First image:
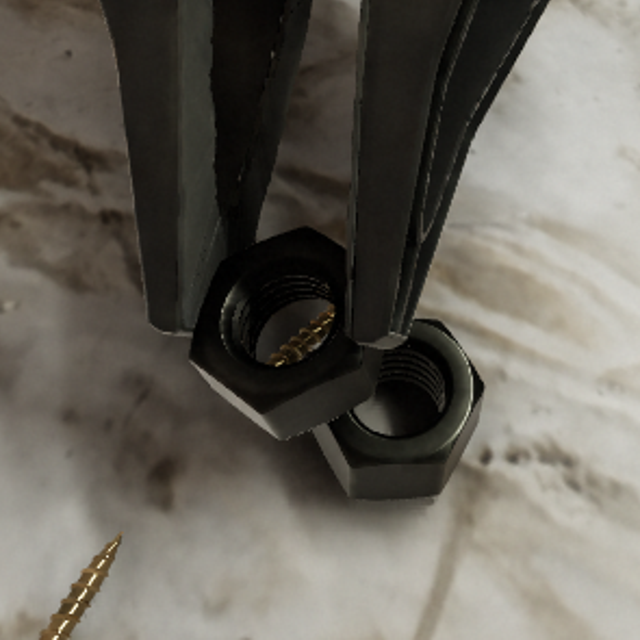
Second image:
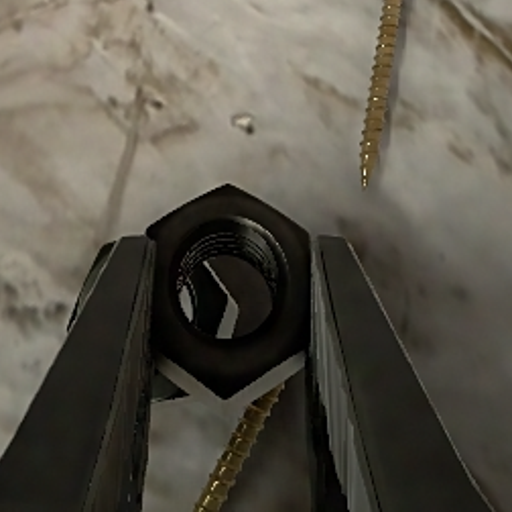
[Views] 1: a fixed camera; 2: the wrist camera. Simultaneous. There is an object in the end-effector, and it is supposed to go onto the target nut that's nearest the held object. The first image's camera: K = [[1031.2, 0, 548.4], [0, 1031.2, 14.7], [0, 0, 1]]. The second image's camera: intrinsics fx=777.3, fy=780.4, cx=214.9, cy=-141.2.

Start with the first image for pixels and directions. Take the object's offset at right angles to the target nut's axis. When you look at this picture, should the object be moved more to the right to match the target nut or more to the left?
right
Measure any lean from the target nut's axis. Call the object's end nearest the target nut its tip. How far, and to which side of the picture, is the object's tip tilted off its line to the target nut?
10° to the right
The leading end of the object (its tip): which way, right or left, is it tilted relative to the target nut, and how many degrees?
Right, 10°
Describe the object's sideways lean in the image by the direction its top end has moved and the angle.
Left, 10°
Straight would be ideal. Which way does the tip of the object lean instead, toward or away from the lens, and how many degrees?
Away from the lens, 6°
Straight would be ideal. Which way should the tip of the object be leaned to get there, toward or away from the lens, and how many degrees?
Toward the lens, 6°
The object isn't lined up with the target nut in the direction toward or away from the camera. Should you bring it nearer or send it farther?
Nearer
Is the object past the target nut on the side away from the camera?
Yes
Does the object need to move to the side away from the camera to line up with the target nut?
No
